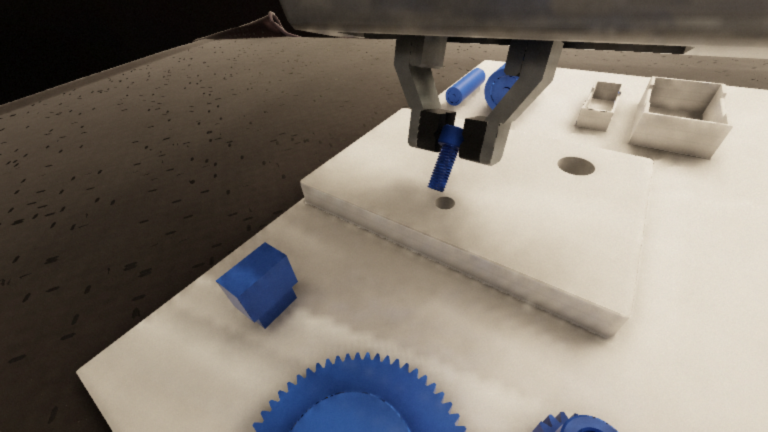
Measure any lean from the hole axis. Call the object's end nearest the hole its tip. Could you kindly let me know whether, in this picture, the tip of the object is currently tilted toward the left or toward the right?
The tip is tilted toward the left.
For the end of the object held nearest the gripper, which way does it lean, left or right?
right
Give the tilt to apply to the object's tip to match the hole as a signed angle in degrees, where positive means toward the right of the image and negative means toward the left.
+17°
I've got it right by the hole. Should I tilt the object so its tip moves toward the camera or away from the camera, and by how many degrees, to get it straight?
Tip away from the camera, 39°
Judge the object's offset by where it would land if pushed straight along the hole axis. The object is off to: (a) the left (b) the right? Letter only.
a
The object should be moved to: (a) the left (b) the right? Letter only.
b
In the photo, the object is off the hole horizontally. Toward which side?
The left side
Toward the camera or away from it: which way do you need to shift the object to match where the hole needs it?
Toward
